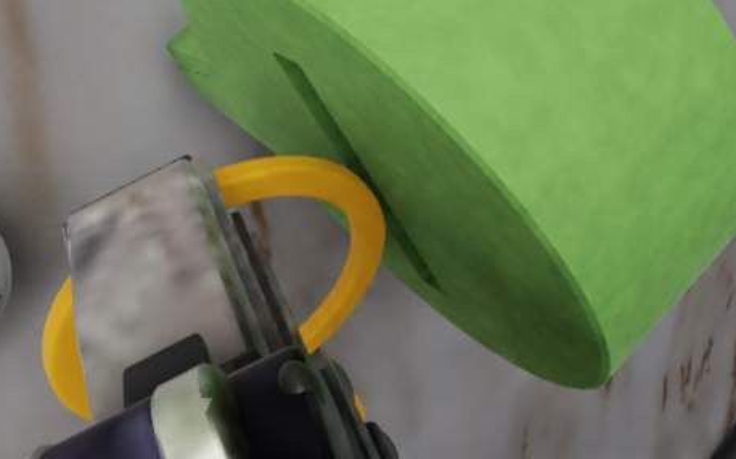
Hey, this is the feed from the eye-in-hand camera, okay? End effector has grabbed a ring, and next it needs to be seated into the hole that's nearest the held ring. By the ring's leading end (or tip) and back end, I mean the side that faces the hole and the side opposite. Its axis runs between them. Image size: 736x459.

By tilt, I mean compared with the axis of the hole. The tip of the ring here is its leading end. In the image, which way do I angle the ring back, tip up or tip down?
Tip up
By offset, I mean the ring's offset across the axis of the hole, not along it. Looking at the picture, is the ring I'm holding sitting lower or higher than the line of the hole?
lower
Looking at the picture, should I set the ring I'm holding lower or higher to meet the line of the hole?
higher
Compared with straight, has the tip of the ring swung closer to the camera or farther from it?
closer
